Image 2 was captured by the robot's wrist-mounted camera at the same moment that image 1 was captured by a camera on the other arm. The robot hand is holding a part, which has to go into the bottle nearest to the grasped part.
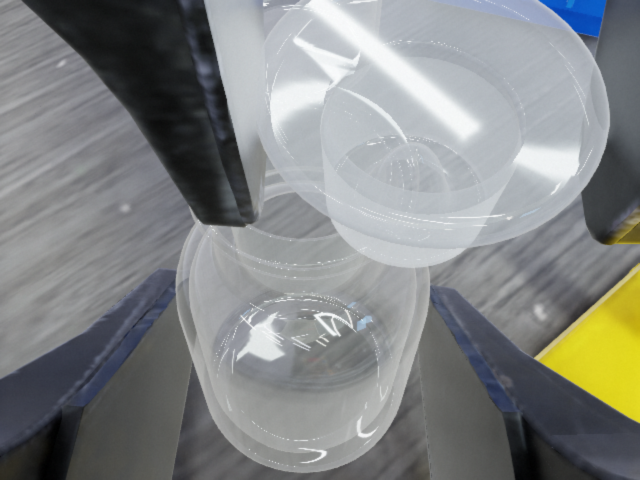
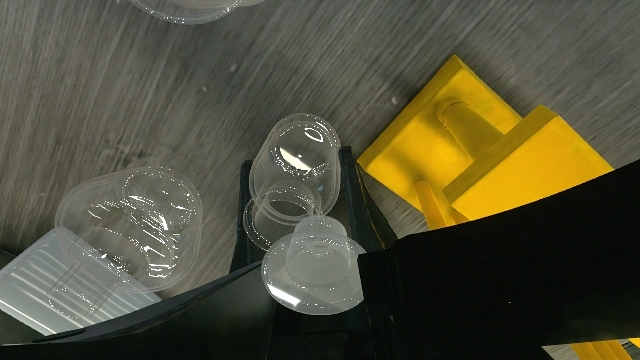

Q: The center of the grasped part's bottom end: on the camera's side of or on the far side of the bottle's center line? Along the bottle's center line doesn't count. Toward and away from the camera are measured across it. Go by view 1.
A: Camera's side
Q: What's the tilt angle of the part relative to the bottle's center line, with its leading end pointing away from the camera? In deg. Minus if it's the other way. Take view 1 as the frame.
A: 1
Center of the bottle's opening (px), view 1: (301, 165)
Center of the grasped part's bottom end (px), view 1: (405, 197)
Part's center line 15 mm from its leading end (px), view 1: (421, 124)
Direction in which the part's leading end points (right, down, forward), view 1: [-0.02, 0.51, 0.86]
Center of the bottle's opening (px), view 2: (283, 225)
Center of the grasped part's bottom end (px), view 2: (320, 236)
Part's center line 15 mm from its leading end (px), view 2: (318, 263)
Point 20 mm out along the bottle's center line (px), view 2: (273, 261)
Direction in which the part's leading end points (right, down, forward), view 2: [0.05, -0.50, 0.86]
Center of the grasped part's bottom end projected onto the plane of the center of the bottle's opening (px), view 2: (320, 233)
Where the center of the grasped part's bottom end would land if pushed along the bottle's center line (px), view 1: (404, 204)
